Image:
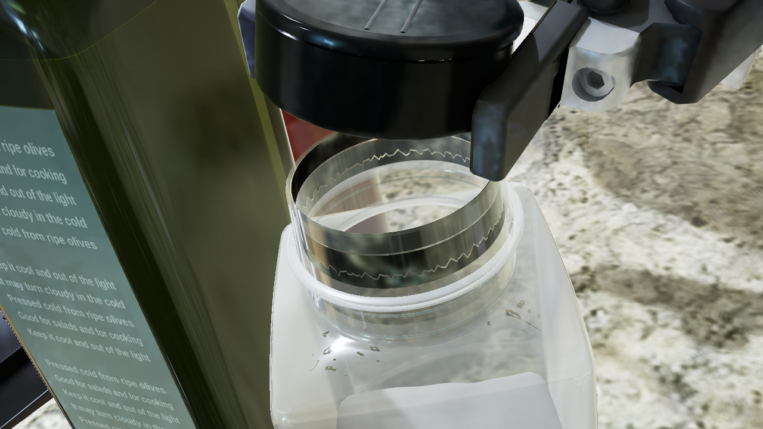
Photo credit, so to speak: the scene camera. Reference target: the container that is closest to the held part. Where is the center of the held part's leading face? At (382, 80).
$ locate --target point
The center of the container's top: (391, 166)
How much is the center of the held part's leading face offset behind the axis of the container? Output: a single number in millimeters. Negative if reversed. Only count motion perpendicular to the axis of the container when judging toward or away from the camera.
8
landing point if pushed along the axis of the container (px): (394, 147)
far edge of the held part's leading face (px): (372, 33)
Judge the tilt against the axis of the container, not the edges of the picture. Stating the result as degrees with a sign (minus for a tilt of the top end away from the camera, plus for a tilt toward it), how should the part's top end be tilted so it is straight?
+2°
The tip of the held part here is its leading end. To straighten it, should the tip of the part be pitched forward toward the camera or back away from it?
The tip should be pitched back away from the camera.
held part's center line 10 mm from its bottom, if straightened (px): (374, 38)
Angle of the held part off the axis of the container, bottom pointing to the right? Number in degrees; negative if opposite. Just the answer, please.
-15
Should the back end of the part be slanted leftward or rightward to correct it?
It should be slanted leftward.
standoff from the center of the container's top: 17 mm
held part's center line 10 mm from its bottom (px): (386, 36)
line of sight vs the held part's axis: 66 deg
